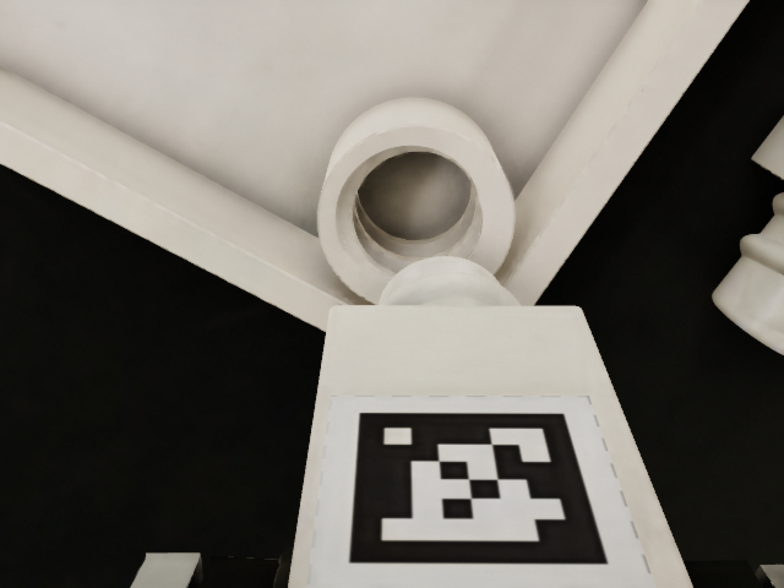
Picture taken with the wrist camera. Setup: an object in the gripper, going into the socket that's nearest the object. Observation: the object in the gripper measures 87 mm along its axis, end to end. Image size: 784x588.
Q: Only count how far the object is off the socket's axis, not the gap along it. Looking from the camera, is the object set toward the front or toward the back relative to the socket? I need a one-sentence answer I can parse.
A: It is set toward the back.
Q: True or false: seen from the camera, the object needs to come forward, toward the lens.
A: True
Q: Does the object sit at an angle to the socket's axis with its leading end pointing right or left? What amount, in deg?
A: 1° right
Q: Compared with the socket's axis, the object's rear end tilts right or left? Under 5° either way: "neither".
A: neither
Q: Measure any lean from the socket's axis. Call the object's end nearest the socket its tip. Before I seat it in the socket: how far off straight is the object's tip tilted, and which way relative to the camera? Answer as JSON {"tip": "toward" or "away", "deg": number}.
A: {"tip": "toward", "deg": 4}
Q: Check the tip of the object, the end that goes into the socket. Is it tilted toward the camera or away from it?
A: Toward the camera
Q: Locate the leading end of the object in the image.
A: (442,312)
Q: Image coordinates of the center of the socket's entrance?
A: (411,217)
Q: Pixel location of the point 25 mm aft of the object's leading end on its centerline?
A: (451,405)
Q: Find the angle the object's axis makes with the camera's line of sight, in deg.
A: 29
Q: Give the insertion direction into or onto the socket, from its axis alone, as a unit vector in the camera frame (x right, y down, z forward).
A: [0.00, -0.39, 0.92]
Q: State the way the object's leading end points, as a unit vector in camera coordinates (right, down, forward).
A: [0.01, -0.46, 0.89]
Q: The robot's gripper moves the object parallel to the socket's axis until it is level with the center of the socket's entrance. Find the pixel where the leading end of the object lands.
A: (438,279)
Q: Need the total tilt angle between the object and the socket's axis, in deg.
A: 4
